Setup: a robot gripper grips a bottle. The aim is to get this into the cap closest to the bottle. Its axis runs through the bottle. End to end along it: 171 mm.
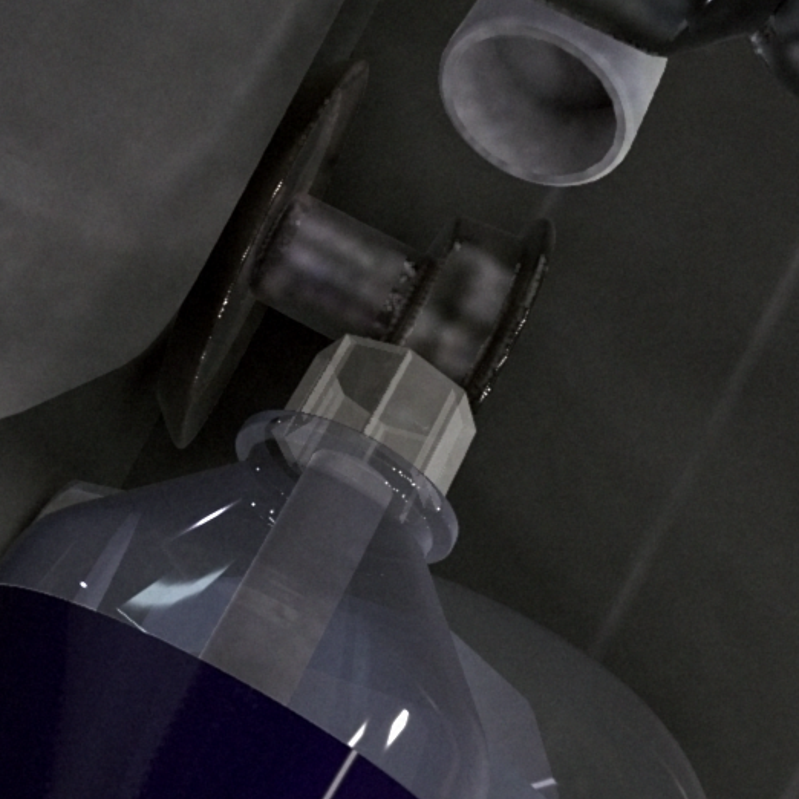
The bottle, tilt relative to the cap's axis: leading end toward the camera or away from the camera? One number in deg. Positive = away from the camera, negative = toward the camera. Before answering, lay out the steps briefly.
If it were straight, the bottle would be seen about 62° from end-on
It's seen about 62° from end-on
Its tail end leans 62 - 62 = 0°
So: 0

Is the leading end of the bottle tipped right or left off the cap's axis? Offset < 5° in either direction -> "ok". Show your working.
Leading end at (396, 392)
30 mm back along its center line: (258, 646)
If it were straight, that would be at (256, 645)
The difference has a component of 2.6 px right
At about 10.94 px/mm, that's 2.6 / 10.94 = 0.2 mm
Its tail end leans asin(0.2 / 30) = 0° that way
So: ok

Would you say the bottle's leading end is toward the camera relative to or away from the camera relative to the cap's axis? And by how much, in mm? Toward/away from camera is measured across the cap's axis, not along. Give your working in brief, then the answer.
Leading end at (396, 392), cap at (531, 108)
Gap along the axis ≈ 34.5 mm
Pushed straight in, it lands at (517, 172)
Its miss has a component of 62.3 px away from the camera
Scale that way ≈ 5.9 px/mm
Offset = 62.3 / 5.9 = 10.6 mm
So: Away, 10.6 mm
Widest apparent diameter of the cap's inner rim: 175 px
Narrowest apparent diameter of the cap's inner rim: 126 px
